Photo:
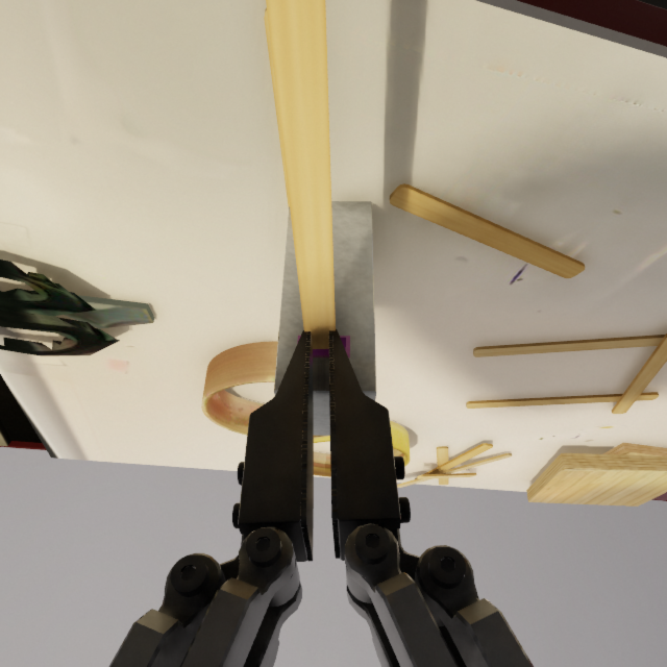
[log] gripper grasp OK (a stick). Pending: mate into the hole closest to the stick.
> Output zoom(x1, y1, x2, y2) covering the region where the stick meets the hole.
zoom(270, 270, 380, 380)
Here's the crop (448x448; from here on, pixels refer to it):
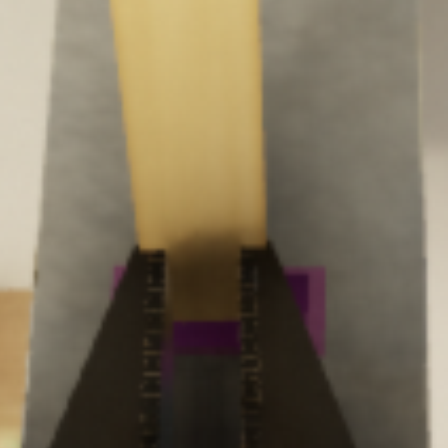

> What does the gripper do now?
Tilt the stick's tail end 4.4° toward the camera, pivoting on its leading end. Turn it 2.2° clockwise, as seen from its tail end. Shift the stick 1.6 mm away from the camera. Then push it straight in.

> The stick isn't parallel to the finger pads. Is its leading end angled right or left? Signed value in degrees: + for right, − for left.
-0.6
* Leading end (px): [208, 311]
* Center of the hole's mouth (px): [217, 310]
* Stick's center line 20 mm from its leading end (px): [195, 140]
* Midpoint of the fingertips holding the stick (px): [205, 232]
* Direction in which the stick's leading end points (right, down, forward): [0.02, 0.57, 0.82]
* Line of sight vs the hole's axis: 28.7°
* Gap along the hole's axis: 2.9 mm
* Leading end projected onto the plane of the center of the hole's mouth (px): [209, 330]
